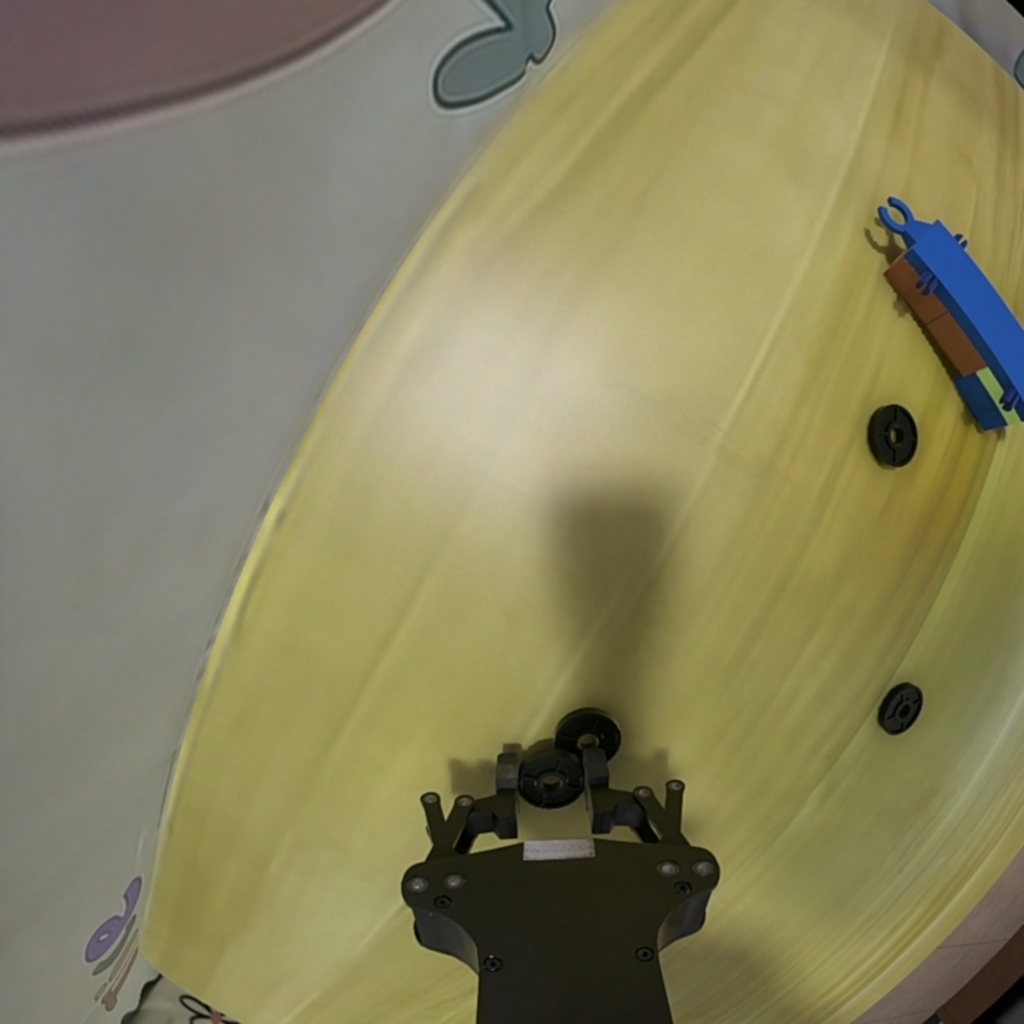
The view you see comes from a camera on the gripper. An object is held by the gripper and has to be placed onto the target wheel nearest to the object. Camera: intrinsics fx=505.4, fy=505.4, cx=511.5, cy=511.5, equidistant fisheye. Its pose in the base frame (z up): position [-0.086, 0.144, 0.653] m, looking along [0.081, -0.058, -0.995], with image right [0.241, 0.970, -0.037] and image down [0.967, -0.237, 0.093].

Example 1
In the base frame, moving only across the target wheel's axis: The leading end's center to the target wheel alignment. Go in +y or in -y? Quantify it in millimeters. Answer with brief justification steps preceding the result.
Move right ≈ 16.1 mm, along [0.10, 0.99, 0.00]
Move away from the camera ≈ -9.7 mm, along [0.99, -0.10, 0.00]
y: 16.1 × 0.99 + -9.7 × -0.1 = 16.9 mm
=> +y, 16.9 mm

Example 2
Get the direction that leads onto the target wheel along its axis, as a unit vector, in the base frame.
[0.00, 0.00, -1.00]

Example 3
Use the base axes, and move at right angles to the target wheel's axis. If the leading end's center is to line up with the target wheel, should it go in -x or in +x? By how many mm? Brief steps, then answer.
Move right ≈ 16.1 mm, along [0.10, 0.99, 0.00]
Move away from the camera ≈ -9.7 mm, along [0.99, -0.10, 0.00]
x: 16.1 × 0.1 + -9.7 × 0.99 = -8.0 mm
=> -x, 8.0 mm

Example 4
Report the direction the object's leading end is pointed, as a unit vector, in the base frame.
[0.00, -0.02, -1.00]

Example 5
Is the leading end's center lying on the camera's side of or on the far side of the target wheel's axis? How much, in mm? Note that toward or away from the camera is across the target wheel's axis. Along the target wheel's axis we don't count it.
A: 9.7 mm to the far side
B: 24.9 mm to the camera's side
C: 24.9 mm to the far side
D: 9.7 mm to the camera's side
A

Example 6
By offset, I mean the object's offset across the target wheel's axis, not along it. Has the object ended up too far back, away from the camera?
Yes

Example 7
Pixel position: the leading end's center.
[550, 775]

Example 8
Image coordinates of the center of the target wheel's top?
[588, 742]

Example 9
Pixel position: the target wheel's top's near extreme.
[585, 713]

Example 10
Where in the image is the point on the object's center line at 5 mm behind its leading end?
[551, 782]

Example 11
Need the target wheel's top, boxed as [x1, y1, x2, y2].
[554, 713, 621, 770]

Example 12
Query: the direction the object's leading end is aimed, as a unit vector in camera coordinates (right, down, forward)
[0.02, -0.09, 1.00]

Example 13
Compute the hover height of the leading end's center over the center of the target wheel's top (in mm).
5.9 mm

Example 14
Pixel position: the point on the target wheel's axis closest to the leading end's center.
[589, 750]

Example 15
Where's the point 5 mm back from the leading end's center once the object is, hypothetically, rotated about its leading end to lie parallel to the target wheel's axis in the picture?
[551, 782]

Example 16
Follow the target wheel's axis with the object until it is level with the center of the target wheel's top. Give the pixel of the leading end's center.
[550, 767]
